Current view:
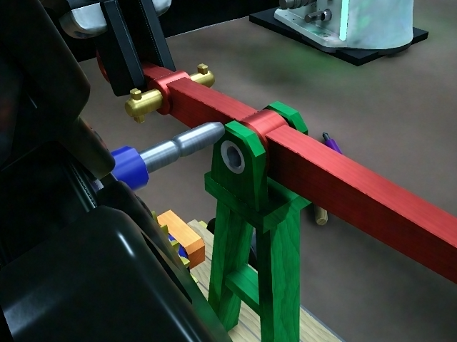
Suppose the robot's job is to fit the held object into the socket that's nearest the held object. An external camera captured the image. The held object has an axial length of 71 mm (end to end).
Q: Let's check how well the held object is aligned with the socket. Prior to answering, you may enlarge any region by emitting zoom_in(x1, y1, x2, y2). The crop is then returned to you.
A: zoom_in(120, 60, 260, 200)
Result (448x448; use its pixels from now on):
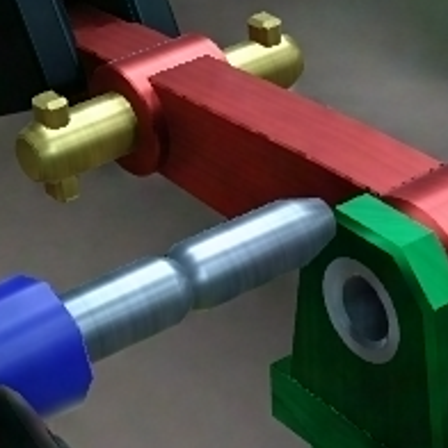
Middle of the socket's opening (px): (361, 310)
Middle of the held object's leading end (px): (322, 219)
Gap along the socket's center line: 3.0 mm
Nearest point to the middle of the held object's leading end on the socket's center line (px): (339, 321)
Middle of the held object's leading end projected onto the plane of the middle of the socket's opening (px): (344, 208)

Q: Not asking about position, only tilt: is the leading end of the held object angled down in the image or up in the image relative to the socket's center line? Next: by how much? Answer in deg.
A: 0 degrees

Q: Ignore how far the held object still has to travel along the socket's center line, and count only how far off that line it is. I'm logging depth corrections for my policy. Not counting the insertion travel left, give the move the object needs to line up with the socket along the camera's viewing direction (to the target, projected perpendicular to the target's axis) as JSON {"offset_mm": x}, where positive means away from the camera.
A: {"offset_mm": 5.4}

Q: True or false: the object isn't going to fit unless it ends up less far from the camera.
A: False

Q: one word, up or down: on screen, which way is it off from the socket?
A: up

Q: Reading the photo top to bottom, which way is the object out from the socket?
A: Toward the top
